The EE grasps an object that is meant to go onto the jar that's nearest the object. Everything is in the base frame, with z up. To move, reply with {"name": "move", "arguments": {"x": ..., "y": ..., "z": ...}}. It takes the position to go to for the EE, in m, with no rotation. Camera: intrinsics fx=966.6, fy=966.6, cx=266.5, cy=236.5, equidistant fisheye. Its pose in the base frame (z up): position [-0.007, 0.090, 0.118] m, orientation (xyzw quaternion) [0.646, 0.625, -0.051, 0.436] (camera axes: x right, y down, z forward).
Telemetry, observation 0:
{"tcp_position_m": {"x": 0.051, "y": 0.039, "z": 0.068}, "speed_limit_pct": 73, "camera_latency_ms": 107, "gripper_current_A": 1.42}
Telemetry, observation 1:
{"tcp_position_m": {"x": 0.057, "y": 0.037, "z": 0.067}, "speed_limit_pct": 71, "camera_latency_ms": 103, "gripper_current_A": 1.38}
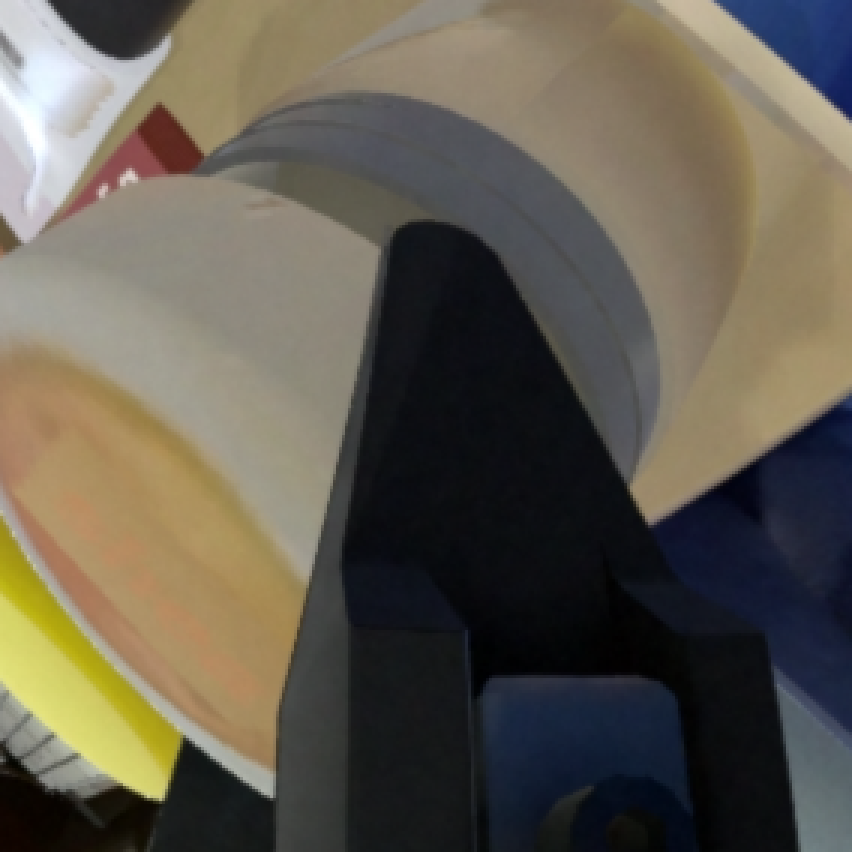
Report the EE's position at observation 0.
{"x": 0.051, "y": 0.039, "z": 0.068}
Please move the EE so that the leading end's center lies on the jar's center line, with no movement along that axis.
{"name": "move", "arguments": {"x": 0.060, "y": 0.030, "z": 0.067}}
